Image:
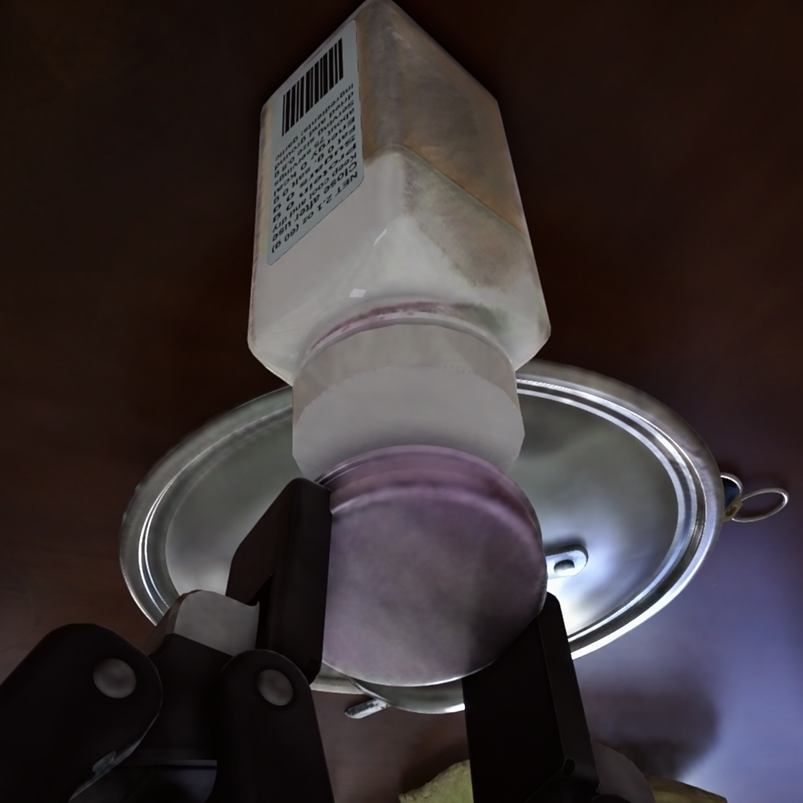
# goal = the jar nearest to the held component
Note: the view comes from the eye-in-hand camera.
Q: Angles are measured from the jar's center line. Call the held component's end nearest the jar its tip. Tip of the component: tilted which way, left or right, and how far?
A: 2° to the left
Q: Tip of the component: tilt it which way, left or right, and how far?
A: 2° to the right
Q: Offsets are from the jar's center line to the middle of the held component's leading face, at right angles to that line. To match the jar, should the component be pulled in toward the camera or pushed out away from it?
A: Pulled in
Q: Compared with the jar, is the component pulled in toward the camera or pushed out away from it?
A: Pushed out
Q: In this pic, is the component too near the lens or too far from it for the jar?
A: Too far
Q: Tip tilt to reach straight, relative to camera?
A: 17° toward the camera.
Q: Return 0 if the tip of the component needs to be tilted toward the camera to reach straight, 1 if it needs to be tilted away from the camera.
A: 0
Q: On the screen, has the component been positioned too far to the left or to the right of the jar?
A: It has been positioned too far to the left.
